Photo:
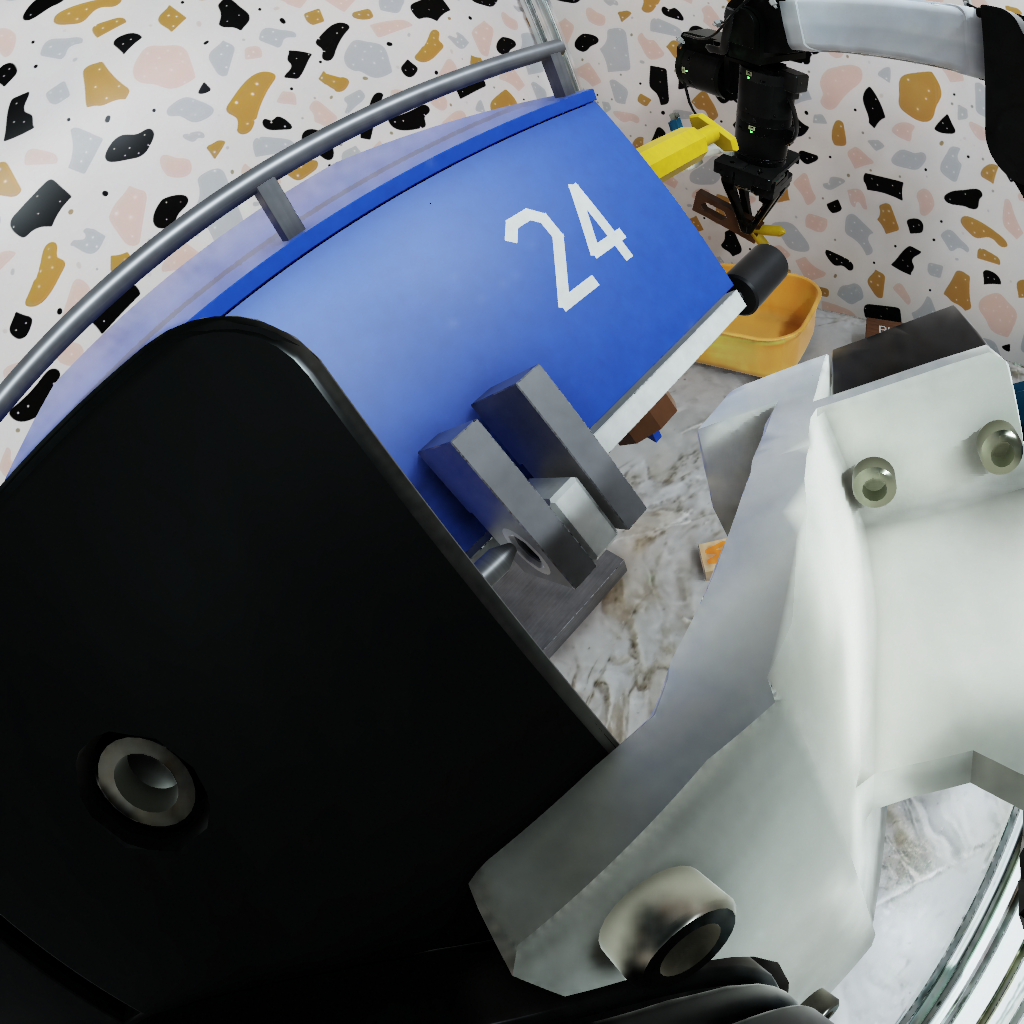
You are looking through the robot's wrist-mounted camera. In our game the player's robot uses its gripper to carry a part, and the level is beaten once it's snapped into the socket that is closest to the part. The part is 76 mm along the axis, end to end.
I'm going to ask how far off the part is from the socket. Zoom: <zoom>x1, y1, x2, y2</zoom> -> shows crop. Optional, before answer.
<zoom>450, 490, 560, 600</zoom>
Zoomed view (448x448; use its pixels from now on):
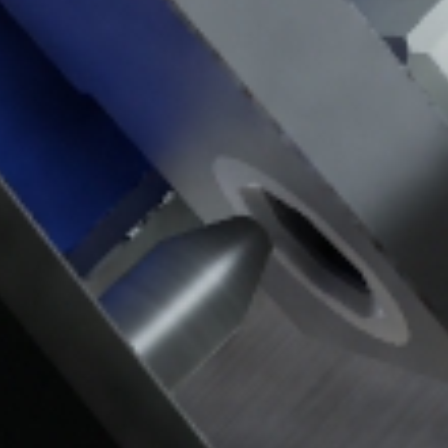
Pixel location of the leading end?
(258, 229)
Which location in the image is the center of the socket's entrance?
(310, 251)
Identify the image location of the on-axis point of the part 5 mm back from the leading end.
(199, 284)
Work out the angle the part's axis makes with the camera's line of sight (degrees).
72 degrees
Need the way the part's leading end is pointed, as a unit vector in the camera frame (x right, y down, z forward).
[0.69, -0.63, 0.35]
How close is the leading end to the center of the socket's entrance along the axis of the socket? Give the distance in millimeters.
1.7 mm
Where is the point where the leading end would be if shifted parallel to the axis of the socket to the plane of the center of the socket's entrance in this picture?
(277, 209)
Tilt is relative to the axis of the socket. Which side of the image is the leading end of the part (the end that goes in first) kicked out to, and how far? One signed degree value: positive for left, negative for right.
-2°
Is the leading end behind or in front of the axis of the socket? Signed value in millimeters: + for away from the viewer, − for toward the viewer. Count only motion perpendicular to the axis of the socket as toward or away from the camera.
-2.0
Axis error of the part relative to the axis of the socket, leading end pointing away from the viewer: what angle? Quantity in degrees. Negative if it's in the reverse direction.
5
